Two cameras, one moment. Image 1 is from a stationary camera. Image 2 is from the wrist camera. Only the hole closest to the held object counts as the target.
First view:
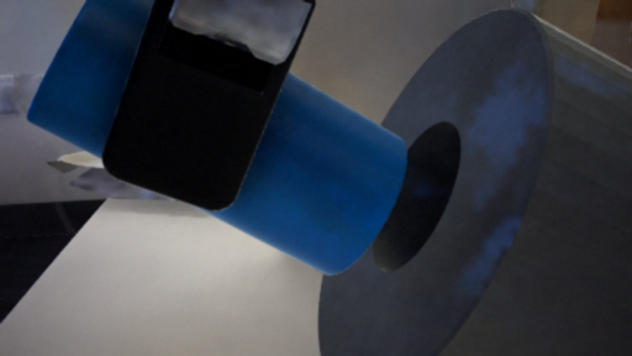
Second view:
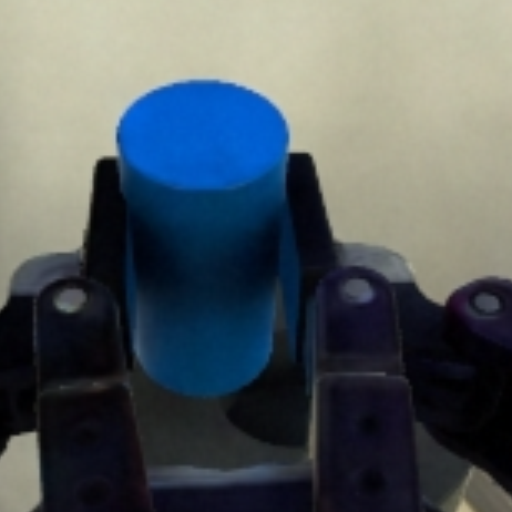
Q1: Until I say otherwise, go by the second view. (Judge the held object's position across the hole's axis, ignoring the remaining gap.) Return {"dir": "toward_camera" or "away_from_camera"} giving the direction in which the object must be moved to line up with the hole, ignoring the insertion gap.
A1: {"dir": "away_from_camera"}
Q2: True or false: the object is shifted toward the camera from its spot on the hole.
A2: True
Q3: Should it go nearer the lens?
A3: No
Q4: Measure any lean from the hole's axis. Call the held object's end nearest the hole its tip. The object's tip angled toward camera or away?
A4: away
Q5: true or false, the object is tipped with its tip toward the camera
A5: false
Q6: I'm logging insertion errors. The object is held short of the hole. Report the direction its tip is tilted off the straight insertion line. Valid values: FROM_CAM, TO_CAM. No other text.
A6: FROM_CAM
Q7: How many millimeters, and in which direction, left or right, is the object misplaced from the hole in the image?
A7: 20.0 mm, left
